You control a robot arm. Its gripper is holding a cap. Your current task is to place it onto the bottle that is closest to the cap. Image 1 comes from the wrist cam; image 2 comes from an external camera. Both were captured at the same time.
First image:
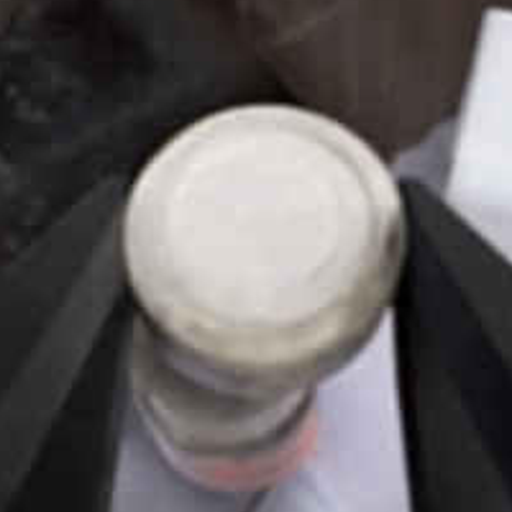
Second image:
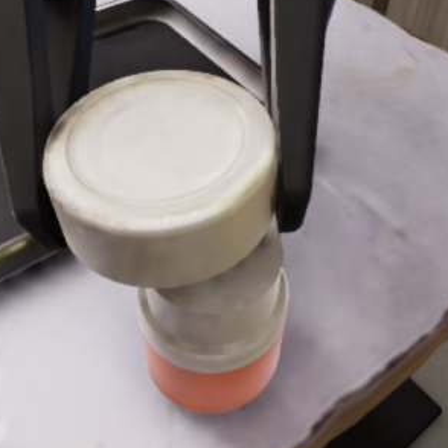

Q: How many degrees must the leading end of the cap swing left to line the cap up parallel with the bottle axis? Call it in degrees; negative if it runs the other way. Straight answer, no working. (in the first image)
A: -3
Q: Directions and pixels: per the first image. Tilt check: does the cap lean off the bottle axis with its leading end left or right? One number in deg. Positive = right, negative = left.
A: -3
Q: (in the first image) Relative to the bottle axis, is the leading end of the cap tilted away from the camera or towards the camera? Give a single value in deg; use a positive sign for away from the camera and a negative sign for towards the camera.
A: +1
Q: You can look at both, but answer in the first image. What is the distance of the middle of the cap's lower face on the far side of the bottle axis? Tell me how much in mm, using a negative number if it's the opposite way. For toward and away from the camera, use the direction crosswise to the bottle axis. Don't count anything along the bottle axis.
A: +1.3
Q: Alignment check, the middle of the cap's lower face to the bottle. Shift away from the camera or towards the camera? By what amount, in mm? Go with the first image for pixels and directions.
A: Towards, 1.3 mm
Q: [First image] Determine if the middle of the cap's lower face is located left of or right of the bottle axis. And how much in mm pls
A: Right, 7.0 mm
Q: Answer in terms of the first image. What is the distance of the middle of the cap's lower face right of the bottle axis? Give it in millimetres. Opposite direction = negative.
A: +7.0
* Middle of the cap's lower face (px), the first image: (263, 271)
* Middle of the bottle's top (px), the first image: (221, 337)
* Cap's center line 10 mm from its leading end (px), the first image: (263, 236)
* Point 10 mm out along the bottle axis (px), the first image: (213, 311)
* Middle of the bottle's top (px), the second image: (212, 250)
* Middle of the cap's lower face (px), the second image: (170, 197)
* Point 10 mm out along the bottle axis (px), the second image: (213, 211)
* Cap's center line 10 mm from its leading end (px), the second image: (163, 147)
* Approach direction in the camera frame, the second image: [-0.05, 0.73, 0.68]
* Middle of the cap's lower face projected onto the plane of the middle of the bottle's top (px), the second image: (173, 264)
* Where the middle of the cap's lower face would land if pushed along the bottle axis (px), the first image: (270, 318)
